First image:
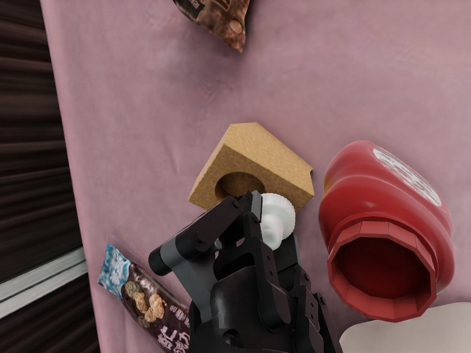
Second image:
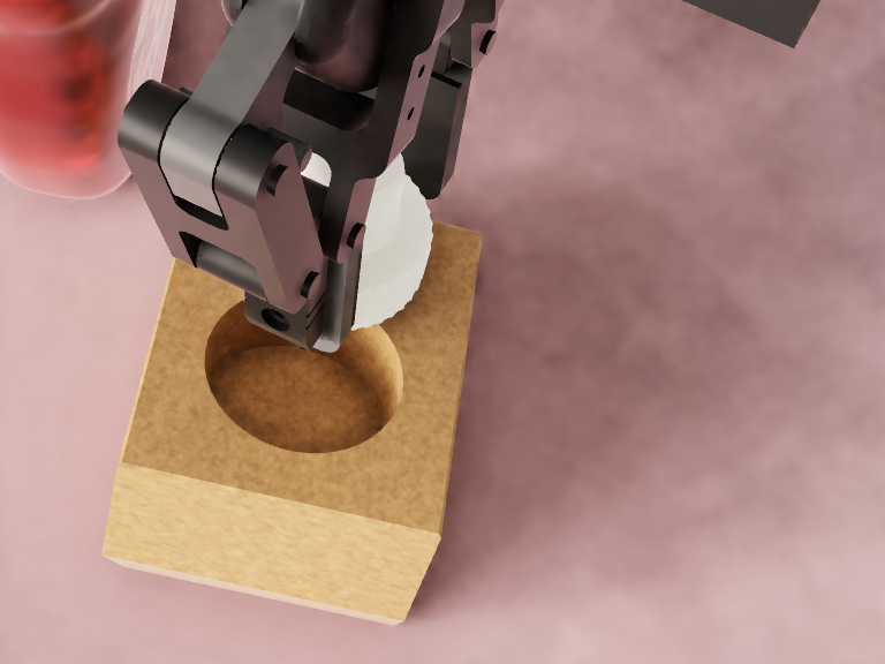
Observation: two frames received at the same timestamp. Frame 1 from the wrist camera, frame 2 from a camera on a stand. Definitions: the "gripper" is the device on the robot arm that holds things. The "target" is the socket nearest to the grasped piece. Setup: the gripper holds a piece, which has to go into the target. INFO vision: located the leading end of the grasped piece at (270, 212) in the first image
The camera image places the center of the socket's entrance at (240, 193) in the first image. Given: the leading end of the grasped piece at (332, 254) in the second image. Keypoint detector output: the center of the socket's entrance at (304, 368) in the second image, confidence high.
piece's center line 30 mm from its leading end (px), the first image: (267, 238)
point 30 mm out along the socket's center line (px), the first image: (235, 219)
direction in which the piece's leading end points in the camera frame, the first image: [0.18, -0.49, 0.85]
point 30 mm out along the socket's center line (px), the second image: (331, 279)
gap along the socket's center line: 2 mm
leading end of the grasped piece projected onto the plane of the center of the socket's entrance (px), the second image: (330, 260)
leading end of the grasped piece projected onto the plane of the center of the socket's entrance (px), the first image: (270, 211)
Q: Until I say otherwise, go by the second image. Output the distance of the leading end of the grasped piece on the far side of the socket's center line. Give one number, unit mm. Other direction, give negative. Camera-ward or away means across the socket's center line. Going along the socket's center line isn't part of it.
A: 30
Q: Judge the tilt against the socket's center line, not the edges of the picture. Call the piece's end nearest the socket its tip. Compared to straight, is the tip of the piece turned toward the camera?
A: No
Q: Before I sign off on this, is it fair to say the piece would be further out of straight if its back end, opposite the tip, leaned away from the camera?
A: No
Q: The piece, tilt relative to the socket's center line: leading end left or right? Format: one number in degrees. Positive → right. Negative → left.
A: 1
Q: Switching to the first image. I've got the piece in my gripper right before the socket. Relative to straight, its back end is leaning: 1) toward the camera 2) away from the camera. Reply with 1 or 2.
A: 1
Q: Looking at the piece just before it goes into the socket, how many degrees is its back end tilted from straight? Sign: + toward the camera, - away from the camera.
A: +3°
